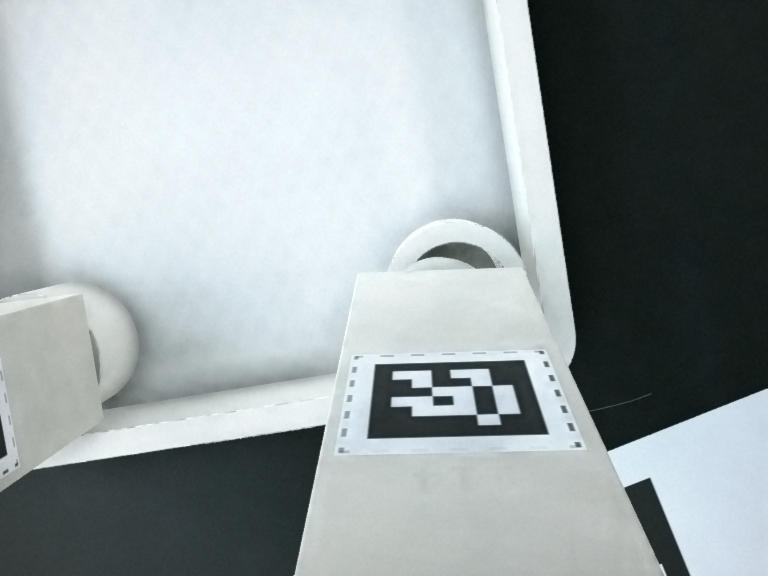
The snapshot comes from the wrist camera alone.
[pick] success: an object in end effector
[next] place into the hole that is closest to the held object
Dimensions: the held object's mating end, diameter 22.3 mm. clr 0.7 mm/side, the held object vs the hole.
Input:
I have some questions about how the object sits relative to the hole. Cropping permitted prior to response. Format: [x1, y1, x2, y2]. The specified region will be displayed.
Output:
[270, 170, 590, 490]
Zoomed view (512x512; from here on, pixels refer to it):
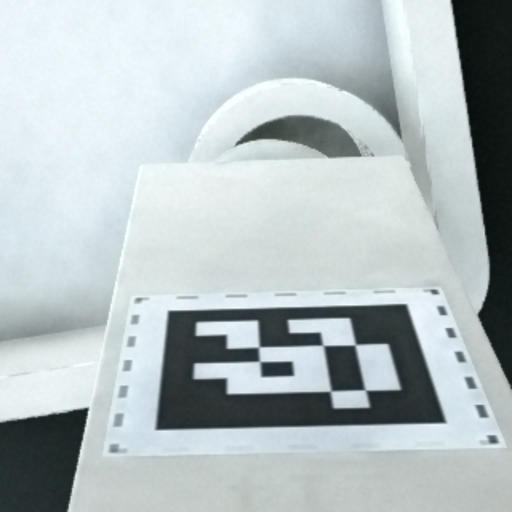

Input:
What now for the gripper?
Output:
Swing the object's back end 12 deg up in the image, pivoting on its leading end. Shift the object 4 mm right. Then slide it straight in.
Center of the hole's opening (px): [298, 202]
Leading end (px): [267, 207]
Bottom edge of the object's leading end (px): [265, 275]
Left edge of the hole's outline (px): [211, 202]
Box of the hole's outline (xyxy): [212, 116, 384, 288]
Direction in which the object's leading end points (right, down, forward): [0.03, -0.32, 0.95]

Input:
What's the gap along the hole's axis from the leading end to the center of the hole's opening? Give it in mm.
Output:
Can't tell exactly from nearly end-on: about 0 to 17 mm. A look from the side would help.
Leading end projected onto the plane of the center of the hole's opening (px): [266, 203]
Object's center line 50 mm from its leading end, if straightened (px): [278, 273]
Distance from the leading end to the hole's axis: 4 mm
